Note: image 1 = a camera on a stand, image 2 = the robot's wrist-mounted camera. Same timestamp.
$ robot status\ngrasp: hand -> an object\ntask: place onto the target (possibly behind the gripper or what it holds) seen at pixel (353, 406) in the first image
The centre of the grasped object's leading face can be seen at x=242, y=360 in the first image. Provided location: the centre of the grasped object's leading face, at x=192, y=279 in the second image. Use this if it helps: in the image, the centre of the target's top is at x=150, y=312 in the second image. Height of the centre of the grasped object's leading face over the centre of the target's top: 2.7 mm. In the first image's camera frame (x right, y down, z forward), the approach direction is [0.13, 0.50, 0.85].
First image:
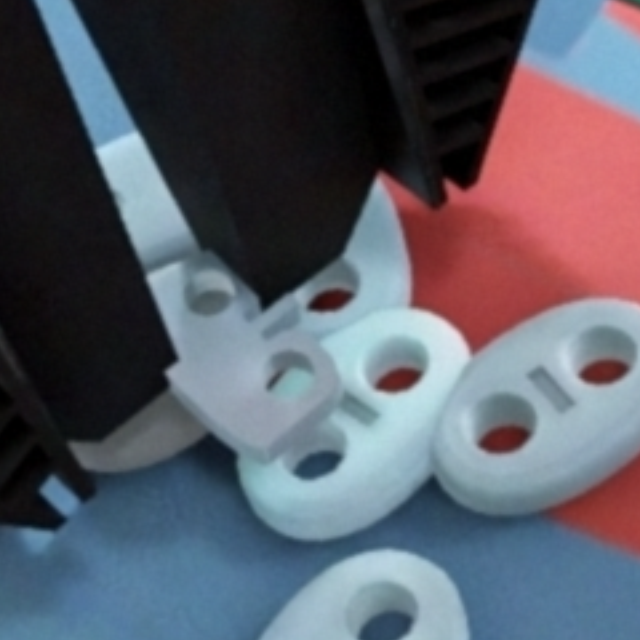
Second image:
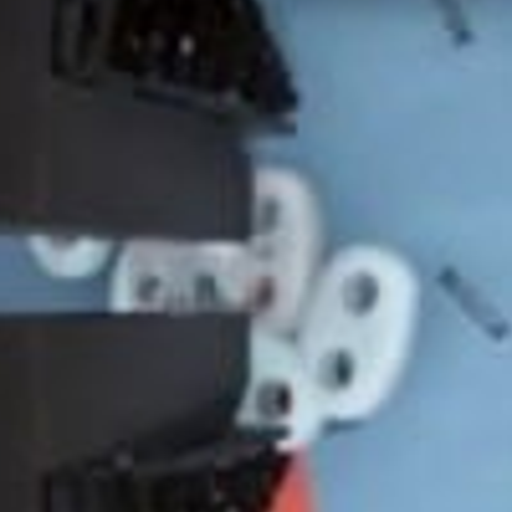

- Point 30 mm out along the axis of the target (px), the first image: x=278, y=187
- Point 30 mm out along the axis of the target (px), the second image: x=7, y=309
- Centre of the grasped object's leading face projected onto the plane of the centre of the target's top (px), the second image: x=203, y=280
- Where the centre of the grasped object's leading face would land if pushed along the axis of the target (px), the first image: x=249, y=377
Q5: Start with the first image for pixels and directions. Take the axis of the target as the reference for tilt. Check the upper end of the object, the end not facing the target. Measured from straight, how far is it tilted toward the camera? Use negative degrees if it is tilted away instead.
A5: 7°
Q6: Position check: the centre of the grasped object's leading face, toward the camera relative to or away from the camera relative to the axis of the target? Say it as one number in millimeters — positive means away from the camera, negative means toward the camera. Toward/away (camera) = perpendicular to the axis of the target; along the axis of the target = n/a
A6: 6.4
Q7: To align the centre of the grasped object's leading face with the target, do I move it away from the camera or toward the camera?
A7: Toward
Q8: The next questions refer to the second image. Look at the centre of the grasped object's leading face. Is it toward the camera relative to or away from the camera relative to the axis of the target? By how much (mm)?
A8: Toward, 8.6 mm
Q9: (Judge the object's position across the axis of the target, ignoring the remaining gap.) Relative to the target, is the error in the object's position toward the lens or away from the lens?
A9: Toward the lens
